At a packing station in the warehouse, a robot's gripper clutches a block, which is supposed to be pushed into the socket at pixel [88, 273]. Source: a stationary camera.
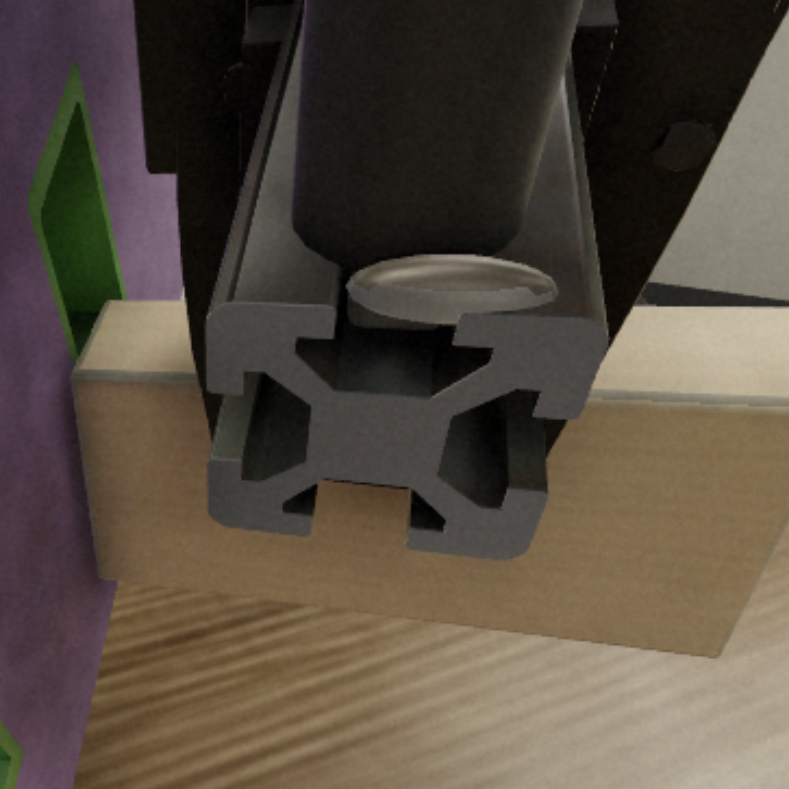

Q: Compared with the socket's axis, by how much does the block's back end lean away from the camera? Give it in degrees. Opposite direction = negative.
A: 0
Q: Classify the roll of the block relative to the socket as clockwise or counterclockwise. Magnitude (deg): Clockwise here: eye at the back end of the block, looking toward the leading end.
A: 17 deg clockwise
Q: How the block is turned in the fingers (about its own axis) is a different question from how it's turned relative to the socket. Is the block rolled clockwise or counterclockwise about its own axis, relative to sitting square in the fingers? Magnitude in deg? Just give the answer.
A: 7 deg clockwise
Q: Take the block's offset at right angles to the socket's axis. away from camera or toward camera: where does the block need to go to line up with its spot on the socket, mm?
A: toward camera, 7 mm
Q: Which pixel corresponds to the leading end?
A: (100, 443)
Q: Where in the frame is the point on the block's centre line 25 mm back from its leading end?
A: (334, 460)
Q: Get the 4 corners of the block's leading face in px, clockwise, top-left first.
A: (104, 295), (126, 496), (96, 579), (66, 373)
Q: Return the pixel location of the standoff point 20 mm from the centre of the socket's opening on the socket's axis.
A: (290, 273)
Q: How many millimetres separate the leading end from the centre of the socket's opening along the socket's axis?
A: 0 mm
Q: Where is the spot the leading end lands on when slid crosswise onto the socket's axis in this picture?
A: (92, 273)
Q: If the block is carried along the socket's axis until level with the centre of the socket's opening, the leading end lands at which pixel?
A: (97, 443)
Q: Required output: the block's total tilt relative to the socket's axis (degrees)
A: 0
